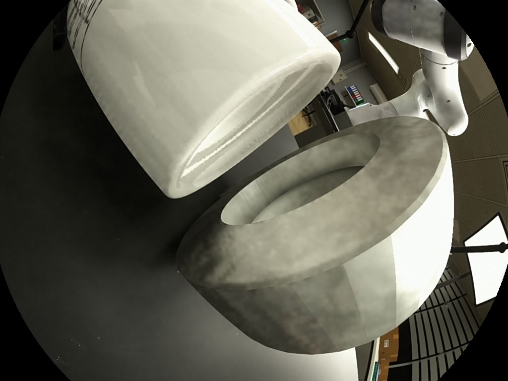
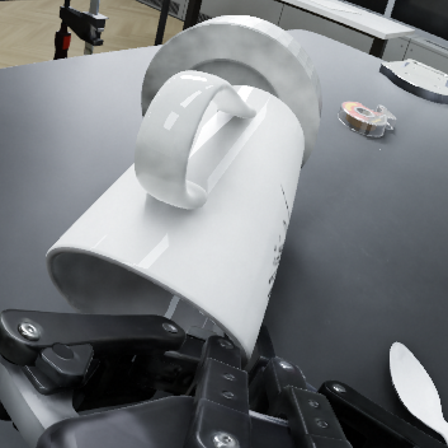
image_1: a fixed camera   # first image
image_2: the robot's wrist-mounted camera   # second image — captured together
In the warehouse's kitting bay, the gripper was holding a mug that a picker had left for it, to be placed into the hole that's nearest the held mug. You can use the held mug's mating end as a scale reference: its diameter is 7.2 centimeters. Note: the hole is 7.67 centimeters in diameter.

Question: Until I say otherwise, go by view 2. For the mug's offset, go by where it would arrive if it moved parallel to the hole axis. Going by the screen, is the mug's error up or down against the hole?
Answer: The error is down on the screen.
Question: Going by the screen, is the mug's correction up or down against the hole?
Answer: The correction is up on the screen.
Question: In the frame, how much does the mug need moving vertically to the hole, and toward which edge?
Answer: 2 mm, toward the top edge
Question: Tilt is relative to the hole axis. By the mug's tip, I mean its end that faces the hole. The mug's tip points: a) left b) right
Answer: b
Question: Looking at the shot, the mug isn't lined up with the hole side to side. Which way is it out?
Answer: Right
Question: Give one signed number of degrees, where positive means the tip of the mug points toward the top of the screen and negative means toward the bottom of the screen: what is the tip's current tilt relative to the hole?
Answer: 11
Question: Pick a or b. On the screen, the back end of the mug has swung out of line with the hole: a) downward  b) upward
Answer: a
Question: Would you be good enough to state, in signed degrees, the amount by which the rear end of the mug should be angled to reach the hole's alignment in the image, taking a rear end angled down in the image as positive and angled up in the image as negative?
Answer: -11°
